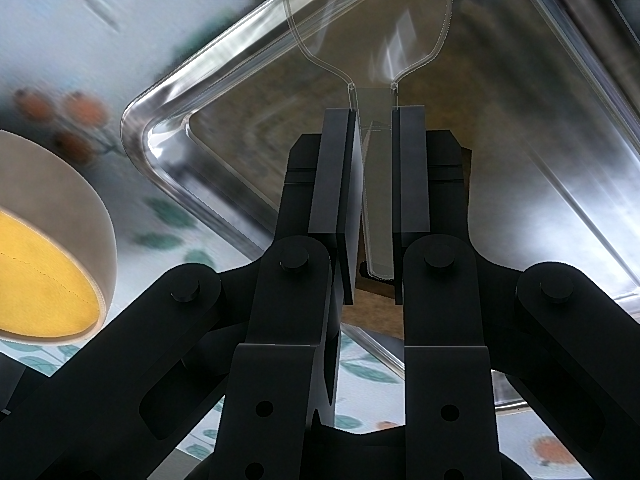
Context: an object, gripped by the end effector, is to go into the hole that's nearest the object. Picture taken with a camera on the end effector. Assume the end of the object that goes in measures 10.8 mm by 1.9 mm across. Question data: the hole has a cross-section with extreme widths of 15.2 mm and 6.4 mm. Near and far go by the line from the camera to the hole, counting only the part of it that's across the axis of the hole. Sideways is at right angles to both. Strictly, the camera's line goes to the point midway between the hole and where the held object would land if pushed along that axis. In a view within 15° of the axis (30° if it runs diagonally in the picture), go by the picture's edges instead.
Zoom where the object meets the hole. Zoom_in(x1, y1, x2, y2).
zoom_in(350, 190, 510, 350)
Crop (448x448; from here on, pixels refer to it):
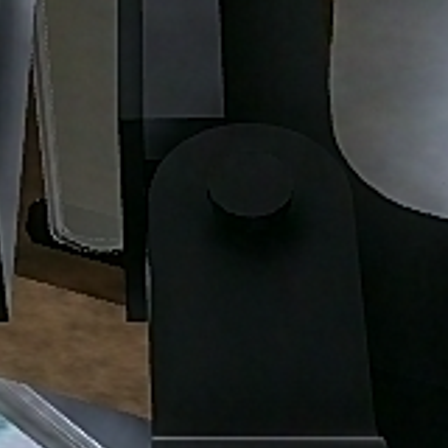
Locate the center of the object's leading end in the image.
(103, 249)
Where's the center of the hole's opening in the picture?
(93, 235)
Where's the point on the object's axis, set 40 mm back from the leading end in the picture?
(89, 48)
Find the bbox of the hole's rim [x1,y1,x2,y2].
[23, 193, 162, 277]
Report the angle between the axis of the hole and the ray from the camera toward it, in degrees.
37 deg
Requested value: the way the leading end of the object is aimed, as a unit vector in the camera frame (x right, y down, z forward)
[0.11, 0.50, 0.86]
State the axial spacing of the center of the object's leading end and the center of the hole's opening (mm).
2.7 mm
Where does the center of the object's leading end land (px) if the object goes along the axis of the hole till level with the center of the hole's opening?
(95, 262)
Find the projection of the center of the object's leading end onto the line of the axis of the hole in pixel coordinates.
(101, 222)
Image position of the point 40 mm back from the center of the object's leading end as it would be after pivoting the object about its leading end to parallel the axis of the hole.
(234, 22)
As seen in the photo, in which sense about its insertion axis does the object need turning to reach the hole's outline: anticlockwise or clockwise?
clockwise
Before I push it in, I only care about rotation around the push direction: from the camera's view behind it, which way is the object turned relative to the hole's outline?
Counterclockwise
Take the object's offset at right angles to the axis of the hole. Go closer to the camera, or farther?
Farther.
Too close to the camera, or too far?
Too close.
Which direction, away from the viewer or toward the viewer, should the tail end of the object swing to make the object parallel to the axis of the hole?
Away
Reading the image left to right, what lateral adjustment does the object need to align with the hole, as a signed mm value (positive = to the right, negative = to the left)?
-1.6 mm
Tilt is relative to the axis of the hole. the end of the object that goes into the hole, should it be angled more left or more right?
left
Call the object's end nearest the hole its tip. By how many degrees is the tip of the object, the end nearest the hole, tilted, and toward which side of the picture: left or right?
15° to the right
